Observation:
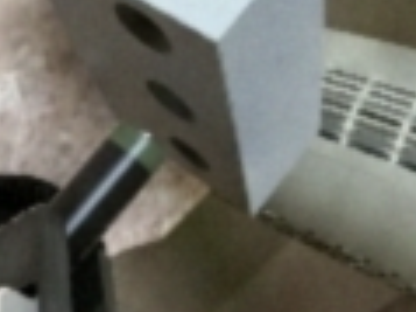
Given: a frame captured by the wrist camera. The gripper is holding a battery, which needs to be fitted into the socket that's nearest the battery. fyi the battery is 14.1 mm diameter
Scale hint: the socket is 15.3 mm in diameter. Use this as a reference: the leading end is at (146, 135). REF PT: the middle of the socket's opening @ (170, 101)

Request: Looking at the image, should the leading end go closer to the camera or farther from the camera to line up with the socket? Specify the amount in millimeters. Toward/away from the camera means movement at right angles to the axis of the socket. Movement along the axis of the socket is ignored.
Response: Can't tell exactly from this view: somewhere between 5.0 mm farther and 19.0 mm farther. A closer look or another angle would help.
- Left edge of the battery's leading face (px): (122, 116)
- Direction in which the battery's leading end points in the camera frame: [0.64, -0.77, 0.03]
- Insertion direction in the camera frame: [0.64, -0.76, 0.07]
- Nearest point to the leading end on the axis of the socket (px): (139, 138)
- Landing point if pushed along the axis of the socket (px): (178, 96)
